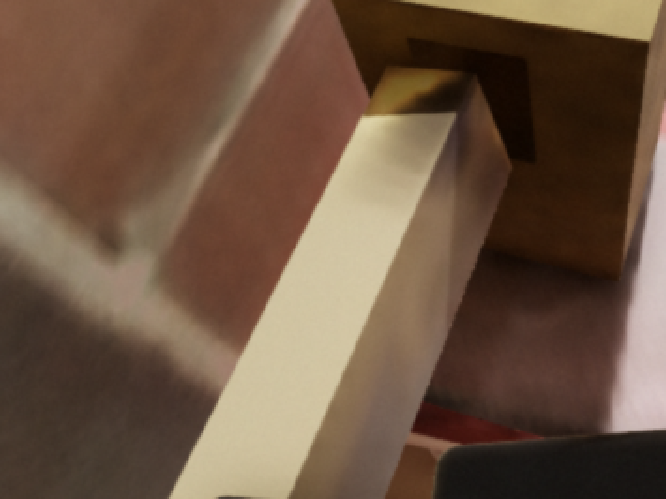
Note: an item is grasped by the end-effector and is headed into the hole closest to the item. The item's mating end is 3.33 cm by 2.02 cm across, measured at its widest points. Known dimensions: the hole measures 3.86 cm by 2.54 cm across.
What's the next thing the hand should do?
Twist the item 10 degrees clockwise, as seen from its tail end. Shift the item 3.3 mm right and 3.0 mm toward the camera. Then push it straight in.

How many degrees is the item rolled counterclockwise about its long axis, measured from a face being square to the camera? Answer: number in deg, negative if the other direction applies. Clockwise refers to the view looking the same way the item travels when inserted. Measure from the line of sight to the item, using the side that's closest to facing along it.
+31
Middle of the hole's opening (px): (475, 105)
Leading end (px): (454, 118)
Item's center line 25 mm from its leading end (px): (411, 214)
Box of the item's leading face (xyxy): [388, 64, 514, 167]
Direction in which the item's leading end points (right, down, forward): [0.36, -0.83, 0.43]
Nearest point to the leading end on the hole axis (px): (470, 117)
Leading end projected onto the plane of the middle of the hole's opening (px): (459, 106)
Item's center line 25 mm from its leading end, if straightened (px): (413, 215)
